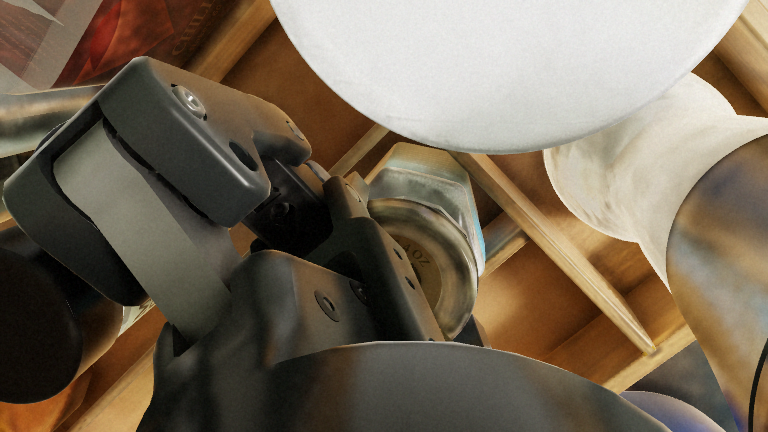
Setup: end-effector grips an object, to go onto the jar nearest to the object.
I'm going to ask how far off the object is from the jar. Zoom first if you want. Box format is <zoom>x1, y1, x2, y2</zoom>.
<zoom>210, 110, 490, 390</zoom>
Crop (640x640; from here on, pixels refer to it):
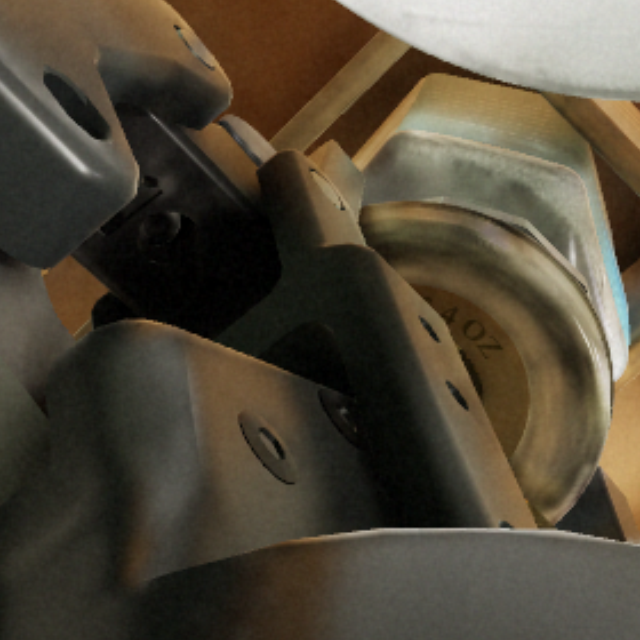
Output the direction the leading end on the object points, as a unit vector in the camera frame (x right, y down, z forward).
[0.13, -0.33, 0.94]
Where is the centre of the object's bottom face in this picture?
x=418, y=383
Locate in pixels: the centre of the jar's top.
x=440, y=361
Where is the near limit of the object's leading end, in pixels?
x=464, y=205
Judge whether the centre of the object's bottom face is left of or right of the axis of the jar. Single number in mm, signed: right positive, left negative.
-2.1
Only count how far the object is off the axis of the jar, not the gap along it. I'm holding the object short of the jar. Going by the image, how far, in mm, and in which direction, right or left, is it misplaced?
2.1 mm, left
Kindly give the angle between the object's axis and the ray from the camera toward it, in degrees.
26°
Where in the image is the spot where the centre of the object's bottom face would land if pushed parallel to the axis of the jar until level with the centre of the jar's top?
x=425, y=358
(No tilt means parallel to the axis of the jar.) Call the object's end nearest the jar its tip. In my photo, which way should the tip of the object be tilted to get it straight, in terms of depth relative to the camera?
Away from the camera
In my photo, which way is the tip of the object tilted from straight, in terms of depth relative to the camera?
Toward the camera
